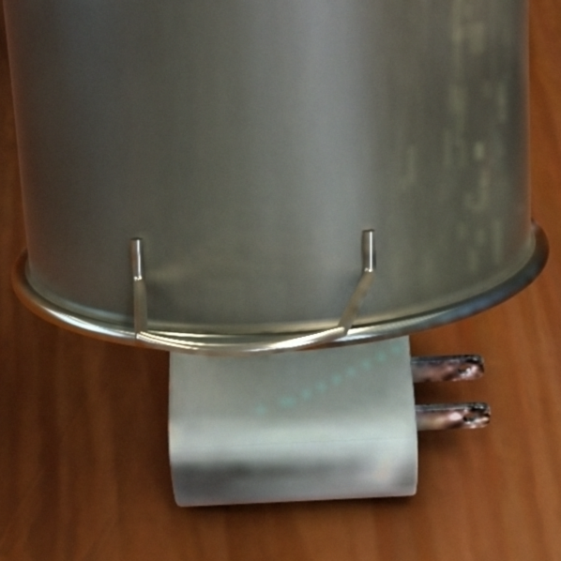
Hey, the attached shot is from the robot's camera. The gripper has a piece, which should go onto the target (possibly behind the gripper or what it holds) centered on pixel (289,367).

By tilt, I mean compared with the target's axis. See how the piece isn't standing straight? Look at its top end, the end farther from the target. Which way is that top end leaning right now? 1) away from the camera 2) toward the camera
1

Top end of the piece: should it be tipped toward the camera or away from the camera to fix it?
toward

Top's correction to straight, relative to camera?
28° toward the camera.

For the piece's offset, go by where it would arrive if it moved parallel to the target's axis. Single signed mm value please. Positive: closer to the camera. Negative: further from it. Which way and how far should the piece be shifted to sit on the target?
-5

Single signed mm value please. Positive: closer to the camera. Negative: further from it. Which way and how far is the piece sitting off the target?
5

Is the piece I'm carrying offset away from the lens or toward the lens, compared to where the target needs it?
It's offset toward the lens.
